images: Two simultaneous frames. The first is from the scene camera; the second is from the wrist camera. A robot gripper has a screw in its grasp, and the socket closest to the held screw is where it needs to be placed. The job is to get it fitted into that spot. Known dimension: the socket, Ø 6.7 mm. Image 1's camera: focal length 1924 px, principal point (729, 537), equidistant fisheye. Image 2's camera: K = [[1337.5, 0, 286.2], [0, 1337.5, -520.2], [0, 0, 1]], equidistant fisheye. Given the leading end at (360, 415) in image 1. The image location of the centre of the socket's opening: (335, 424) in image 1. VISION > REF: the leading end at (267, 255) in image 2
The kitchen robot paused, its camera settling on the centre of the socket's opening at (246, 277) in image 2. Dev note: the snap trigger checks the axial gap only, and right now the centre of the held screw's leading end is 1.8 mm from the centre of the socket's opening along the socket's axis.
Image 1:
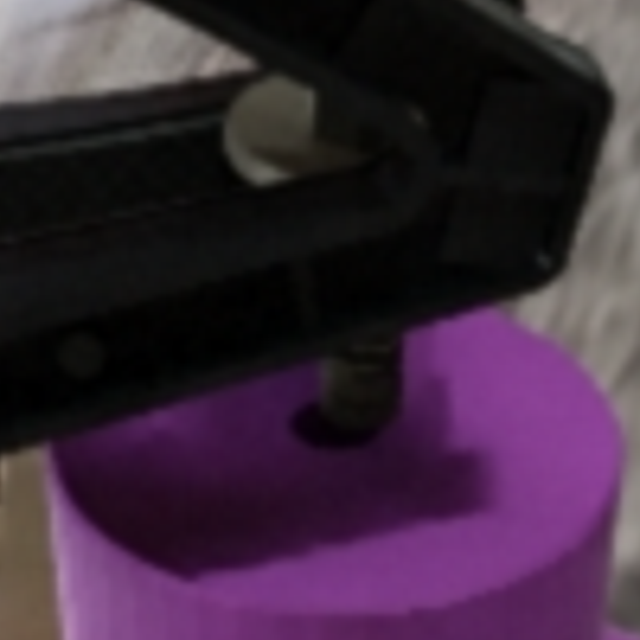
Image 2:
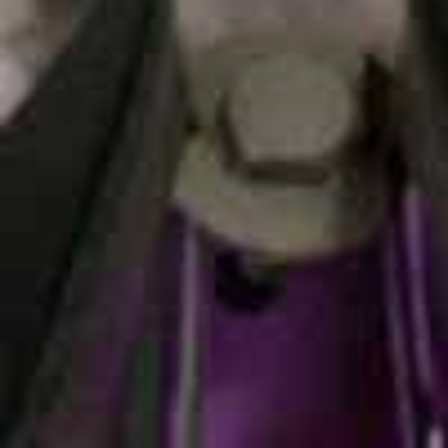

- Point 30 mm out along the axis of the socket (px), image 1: (346, 32)
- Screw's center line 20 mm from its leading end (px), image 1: (374, 159)
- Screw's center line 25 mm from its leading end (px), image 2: (289, 117)
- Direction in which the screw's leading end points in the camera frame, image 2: [-0.07, 0.84, 0.54]
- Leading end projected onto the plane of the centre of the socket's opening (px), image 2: (266, 263)
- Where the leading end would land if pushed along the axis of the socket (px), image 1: (360, 436)

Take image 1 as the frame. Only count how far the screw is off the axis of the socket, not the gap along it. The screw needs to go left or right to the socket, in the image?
Left

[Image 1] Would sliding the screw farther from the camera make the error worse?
No

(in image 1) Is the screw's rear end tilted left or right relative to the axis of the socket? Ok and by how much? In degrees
Right, 1°

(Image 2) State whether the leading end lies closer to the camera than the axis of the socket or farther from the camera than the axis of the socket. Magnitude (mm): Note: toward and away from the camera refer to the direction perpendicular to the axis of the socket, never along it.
Farther, 1.7 mm

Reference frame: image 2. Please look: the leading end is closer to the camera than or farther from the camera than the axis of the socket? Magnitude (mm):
Farther, 1.7 mm

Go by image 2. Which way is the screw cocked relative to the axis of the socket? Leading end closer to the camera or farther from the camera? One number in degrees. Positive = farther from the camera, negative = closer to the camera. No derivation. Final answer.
-1
